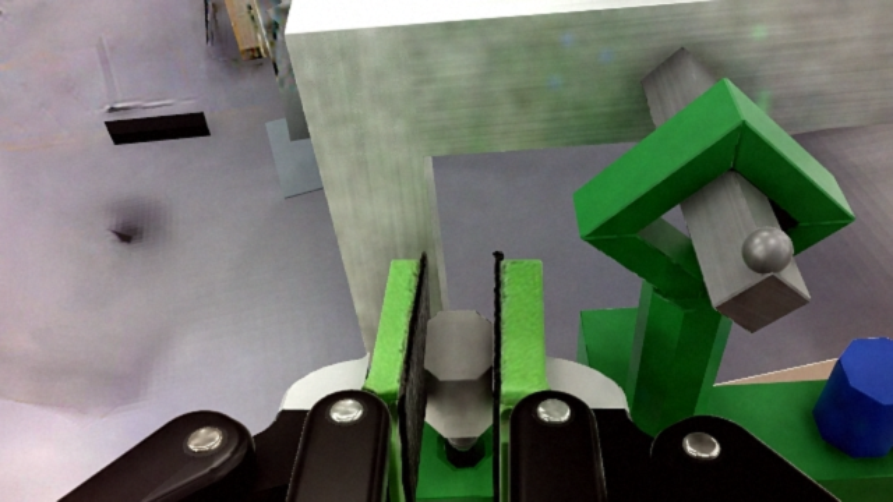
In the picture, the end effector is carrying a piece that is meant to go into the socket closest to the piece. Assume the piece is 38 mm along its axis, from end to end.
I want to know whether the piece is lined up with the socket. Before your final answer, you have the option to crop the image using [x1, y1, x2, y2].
[370, 340, 530, 500]
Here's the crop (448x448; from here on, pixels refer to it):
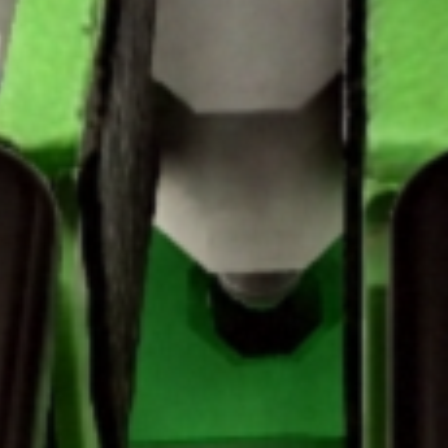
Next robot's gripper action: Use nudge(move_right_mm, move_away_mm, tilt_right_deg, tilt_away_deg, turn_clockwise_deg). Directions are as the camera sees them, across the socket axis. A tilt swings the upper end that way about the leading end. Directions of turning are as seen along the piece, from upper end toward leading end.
nudge(0.1, 0.0, -2, 1, 0)
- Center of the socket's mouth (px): (263, 294)
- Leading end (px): (261, 289)
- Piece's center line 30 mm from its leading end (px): (249, 76)
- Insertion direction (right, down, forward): [0.08, 0.68, 0.73]
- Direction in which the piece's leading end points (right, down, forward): [0.04, 0.67, 0.74]
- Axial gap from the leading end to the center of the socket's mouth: 0.8 mm
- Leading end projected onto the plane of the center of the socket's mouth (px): (262, 294)
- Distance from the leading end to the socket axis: 0.1 mm
